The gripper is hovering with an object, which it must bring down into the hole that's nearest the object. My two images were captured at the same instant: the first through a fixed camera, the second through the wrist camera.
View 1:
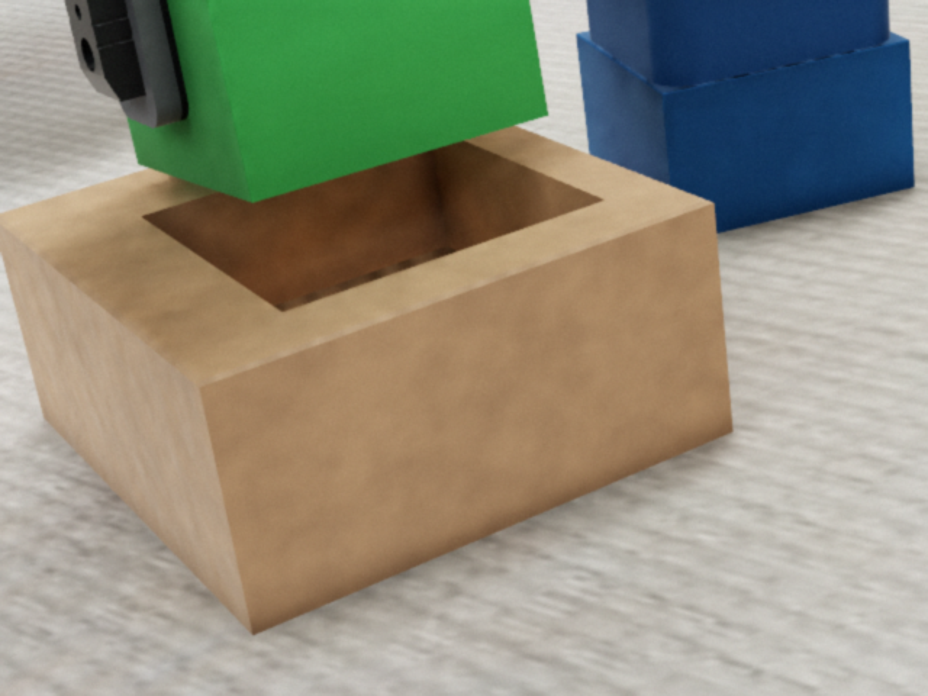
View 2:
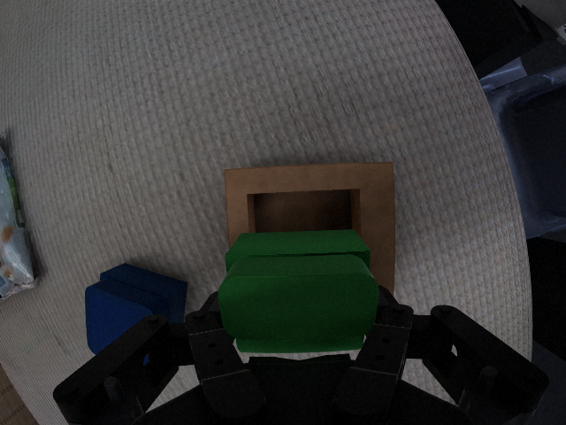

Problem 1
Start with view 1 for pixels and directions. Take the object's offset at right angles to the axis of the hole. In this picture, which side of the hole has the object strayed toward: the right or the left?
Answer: It has strayed toward the left.
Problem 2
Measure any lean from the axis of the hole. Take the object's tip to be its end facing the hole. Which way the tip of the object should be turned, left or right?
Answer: It should be turned to the left.
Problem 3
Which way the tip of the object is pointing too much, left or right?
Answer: It points too much to the right.
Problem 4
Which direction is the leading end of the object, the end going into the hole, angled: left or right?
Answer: right
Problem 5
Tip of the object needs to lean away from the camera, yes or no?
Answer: Yes
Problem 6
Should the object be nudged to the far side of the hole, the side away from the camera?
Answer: No
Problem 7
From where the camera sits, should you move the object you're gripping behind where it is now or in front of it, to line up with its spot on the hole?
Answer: In front
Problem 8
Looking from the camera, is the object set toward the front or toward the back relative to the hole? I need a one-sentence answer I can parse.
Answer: It is set toward the back.
